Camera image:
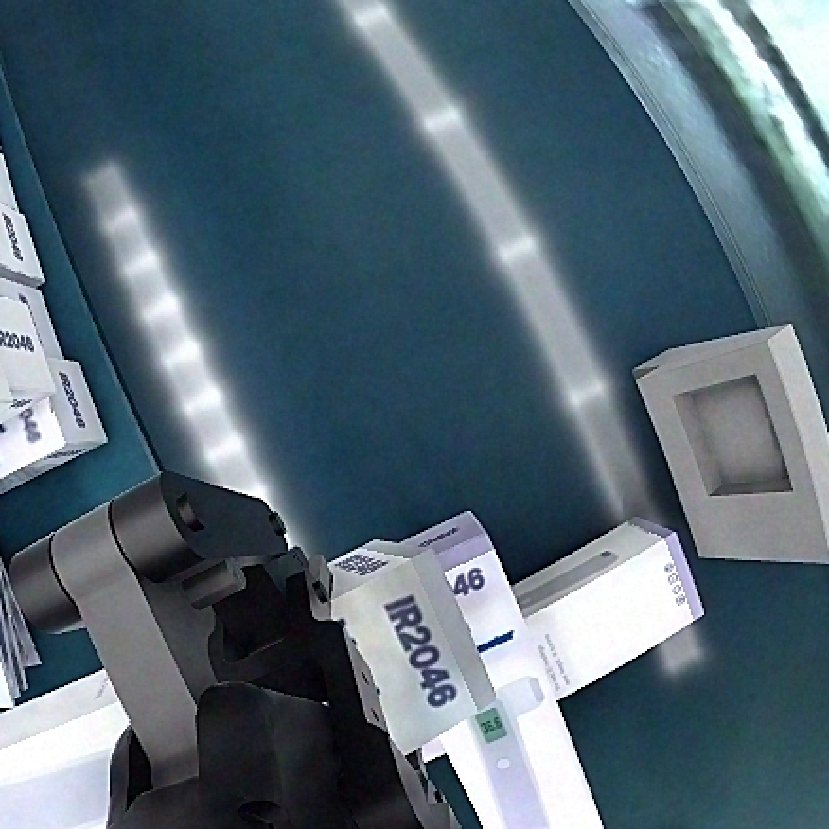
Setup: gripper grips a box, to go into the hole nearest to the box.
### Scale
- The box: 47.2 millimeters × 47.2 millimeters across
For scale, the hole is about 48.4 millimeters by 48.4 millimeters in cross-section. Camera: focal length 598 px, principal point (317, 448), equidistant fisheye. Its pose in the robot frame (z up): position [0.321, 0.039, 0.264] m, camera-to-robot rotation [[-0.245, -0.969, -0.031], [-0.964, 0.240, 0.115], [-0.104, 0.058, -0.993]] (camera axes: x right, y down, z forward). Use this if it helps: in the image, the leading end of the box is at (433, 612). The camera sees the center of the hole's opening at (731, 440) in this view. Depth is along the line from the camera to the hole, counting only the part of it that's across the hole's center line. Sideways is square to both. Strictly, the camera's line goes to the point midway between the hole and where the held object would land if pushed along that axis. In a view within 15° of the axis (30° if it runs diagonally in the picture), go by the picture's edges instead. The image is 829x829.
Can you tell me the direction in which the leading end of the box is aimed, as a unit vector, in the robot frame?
[0.17, -0.92, -0.35]

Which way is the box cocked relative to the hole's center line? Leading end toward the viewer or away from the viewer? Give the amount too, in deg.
1° away

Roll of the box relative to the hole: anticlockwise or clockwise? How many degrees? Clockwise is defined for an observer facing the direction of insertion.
0°

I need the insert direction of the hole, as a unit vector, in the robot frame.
[0.17, -0.93, -0.34]

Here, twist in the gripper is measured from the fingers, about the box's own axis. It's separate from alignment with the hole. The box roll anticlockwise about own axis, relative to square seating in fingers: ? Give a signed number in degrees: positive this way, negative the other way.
2

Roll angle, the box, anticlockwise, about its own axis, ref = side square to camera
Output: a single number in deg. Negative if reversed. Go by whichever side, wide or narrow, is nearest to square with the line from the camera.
-19

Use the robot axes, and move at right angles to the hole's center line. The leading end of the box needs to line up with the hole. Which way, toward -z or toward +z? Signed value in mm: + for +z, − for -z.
0

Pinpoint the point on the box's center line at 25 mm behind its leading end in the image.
(360, 653)

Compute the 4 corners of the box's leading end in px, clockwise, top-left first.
(377, 538), (434, 546), (499, 698), (432, 660)

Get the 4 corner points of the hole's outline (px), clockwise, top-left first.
(671, 395), (755, 373), (793, 491), (707, 496)

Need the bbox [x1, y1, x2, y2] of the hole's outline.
[671, 373, 793, 496]

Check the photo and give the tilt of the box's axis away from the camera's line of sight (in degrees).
74

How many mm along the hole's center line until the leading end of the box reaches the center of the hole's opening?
146 mm

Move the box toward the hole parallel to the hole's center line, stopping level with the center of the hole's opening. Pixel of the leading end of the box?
(724, 419)

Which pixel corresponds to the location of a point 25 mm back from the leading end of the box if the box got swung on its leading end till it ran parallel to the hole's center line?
(359, 653)

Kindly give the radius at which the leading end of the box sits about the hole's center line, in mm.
9
